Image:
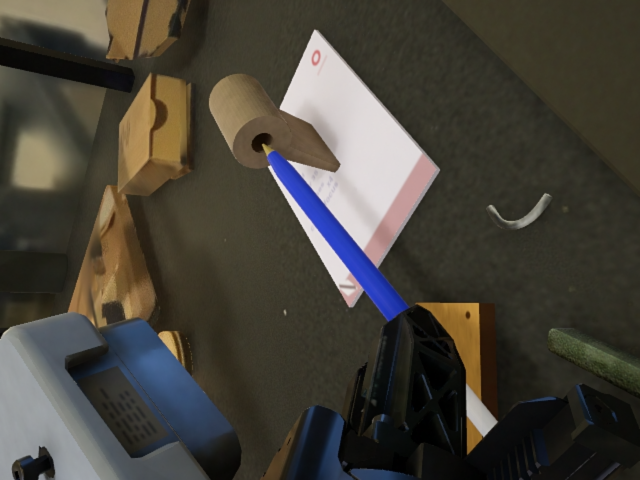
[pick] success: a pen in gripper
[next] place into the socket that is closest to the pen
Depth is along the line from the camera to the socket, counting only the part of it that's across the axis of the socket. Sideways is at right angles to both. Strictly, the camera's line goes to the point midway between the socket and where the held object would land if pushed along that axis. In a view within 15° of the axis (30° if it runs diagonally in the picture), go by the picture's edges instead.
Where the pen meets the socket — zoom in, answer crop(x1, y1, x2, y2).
crop(220, 80, 320, 180)
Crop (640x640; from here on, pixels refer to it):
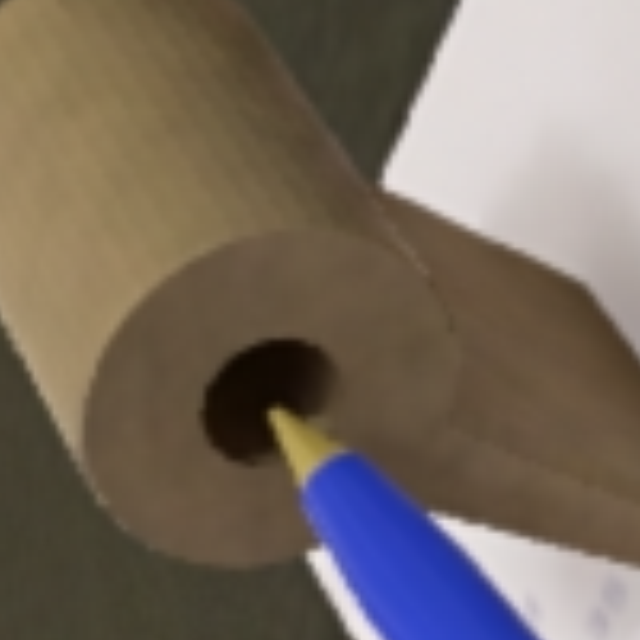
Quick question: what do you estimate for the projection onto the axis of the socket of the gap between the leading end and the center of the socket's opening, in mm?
0.8 mm
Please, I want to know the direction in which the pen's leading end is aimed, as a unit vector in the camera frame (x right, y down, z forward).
[-0.49, -0.64, 0.59]
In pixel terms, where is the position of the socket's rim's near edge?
(241,350)
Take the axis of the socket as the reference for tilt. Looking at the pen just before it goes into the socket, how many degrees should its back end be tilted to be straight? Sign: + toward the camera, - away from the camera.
+4.8°
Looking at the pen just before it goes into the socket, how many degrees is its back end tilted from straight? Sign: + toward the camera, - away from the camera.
-4.8°
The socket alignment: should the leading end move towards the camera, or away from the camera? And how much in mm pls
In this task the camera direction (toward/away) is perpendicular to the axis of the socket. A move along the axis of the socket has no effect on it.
Towards, 0.2 mm
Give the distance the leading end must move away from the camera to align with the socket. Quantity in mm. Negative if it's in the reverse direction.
-0.2
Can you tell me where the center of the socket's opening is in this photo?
(272,403)
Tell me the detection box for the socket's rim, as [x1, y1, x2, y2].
[201, 337, 343, 467]
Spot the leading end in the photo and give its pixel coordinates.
(275,412)
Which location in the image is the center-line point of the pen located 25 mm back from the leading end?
(430,607)
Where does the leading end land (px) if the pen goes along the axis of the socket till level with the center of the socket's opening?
(272,406)
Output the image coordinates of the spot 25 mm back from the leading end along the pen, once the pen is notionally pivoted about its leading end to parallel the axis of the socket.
(392,606)
